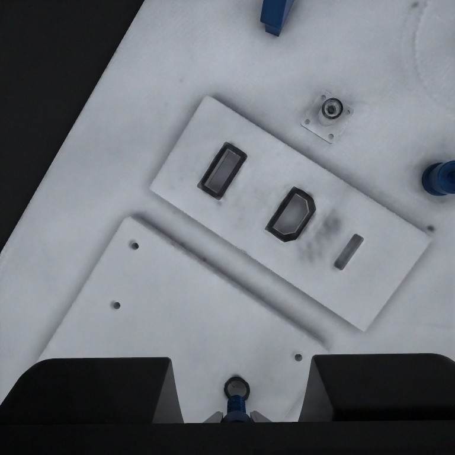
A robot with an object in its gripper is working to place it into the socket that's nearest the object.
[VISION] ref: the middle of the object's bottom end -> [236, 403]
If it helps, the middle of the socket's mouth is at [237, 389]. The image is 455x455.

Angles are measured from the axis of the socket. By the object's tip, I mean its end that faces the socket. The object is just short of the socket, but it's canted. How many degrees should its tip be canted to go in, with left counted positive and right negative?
-5°
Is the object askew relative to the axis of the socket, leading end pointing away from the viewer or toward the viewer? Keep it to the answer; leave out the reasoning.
away
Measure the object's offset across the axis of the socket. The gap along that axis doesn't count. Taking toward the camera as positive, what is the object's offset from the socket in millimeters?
-5.0 mm
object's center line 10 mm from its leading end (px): [236, 413]
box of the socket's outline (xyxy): [227, 380, 246, 399]
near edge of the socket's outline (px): [238, 380]
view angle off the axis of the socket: 28 degrees
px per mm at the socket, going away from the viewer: 2.1
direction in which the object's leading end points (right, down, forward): [0.01, 0.03, 1.00]
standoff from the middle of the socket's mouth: 2.3 mm
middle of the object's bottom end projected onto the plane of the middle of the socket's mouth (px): [236, 400]
